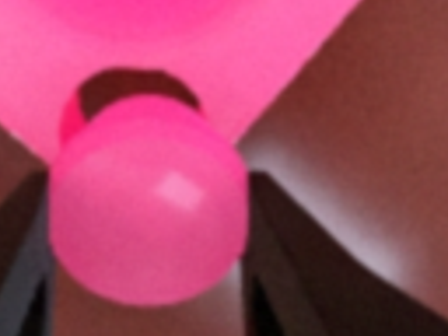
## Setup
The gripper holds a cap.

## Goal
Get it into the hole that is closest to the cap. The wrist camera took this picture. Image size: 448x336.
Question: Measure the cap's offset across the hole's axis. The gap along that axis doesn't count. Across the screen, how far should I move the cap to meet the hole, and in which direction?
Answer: 3 mm to the left
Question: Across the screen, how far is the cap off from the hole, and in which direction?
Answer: 3 mm to the right
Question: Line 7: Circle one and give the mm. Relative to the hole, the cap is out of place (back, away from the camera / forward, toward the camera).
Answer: Back, away from the camera, 3 mm
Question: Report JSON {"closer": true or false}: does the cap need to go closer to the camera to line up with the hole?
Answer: {"closer": true}
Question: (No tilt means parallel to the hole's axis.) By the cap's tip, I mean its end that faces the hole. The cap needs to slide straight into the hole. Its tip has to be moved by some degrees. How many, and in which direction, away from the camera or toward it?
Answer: 10.8 degrees, away from the camera.
